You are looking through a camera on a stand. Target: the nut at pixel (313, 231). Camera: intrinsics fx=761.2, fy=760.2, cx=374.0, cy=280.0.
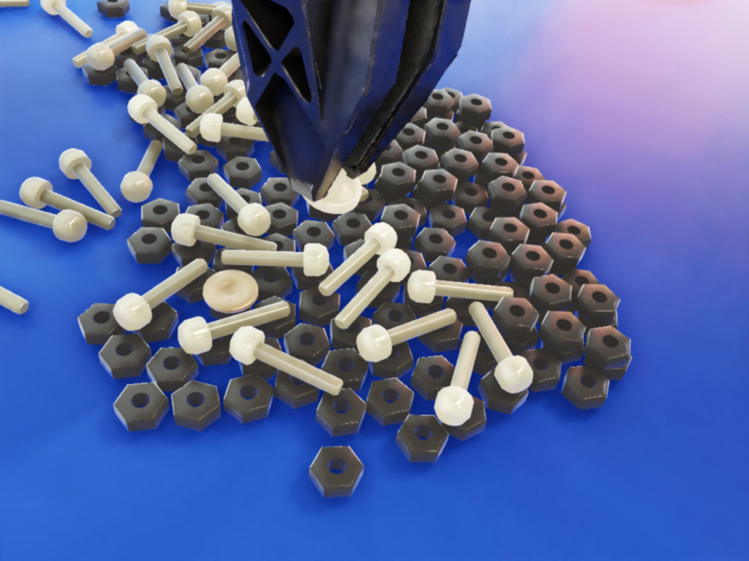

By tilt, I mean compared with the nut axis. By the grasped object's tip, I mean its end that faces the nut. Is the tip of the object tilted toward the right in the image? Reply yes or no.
no

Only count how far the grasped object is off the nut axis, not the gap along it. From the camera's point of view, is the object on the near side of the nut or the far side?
The near side.

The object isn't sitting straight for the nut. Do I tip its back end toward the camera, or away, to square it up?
Away

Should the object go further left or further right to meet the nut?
left
